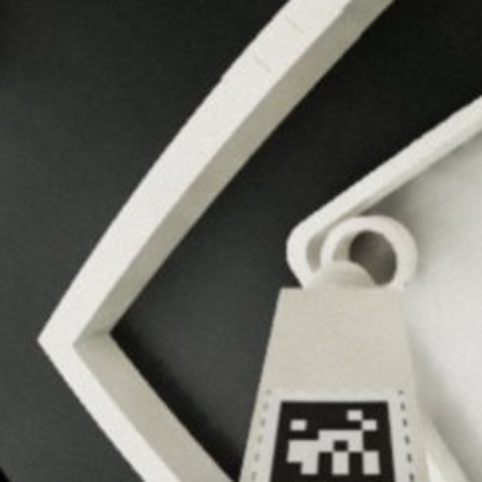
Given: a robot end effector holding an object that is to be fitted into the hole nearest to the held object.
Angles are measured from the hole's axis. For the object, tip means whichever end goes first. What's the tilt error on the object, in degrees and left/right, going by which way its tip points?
14° left
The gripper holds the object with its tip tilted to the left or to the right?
The tip is tilted to the left.
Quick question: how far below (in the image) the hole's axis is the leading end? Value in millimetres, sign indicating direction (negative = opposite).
5
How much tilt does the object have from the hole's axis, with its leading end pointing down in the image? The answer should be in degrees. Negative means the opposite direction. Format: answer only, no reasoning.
-21
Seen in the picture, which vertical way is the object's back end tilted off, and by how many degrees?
Down, 21°
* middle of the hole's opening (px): (364, 263)
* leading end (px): (341, 287)
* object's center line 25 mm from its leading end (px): (340, 334)
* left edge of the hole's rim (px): (331, 262)
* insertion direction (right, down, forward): [0.32, -0.13, 0.94]
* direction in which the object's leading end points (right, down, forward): [0.06, -0.48, 0.87]
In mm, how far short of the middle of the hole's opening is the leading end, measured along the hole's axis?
Unclear from nearly end-on: probably 16 to 35 mm. A side view would help.
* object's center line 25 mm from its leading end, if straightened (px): (316, 301)
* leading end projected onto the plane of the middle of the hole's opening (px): (359, 277)
